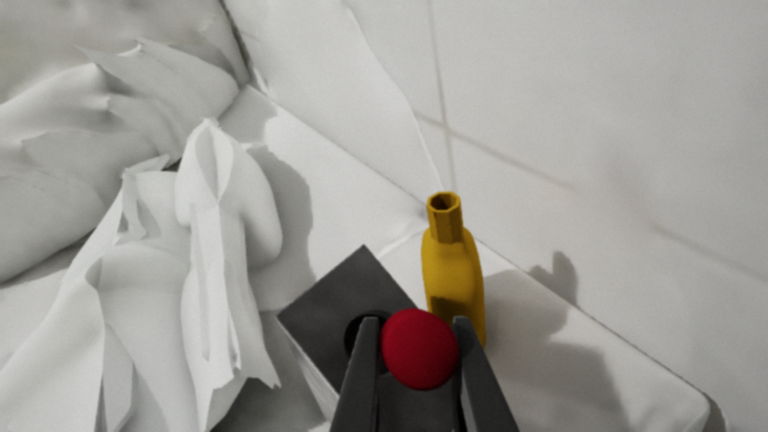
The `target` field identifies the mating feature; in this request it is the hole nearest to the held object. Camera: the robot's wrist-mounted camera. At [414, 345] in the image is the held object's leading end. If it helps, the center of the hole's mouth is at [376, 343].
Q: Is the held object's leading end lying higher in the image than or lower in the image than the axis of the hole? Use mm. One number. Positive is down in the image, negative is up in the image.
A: 1.7
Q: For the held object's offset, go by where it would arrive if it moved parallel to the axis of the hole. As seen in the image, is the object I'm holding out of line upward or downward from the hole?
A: downward
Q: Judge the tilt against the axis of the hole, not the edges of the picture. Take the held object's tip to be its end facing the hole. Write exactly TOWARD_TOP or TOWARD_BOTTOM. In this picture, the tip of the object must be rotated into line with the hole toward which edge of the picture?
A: TOWARD_BOTTOM
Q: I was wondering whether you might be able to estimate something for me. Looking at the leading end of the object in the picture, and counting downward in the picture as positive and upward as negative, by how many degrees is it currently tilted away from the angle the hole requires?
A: -5.5°
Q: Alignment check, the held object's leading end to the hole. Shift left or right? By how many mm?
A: left, 5.3 mm
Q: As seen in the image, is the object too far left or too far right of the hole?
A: Too far right
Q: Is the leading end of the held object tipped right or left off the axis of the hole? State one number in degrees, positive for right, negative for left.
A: 4.8
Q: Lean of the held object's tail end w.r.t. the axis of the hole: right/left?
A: left
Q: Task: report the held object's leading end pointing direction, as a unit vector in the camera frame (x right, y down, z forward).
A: [-0.07, 0.19, 0.98]
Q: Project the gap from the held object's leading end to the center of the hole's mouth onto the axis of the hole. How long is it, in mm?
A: Can't tell exactly from nearly end-on: roughly 21 to 38 mm. A look from the side would help.
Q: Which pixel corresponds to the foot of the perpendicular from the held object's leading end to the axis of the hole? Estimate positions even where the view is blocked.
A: [393, 338]
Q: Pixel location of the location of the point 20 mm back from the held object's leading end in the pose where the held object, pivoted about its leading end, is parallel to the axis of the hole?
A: [435, 341]
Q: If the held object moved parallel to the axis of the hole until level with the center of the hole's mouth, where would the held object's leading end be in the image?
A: [394, 349]
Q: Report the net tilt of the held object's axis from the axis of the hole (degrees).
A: 7.3°
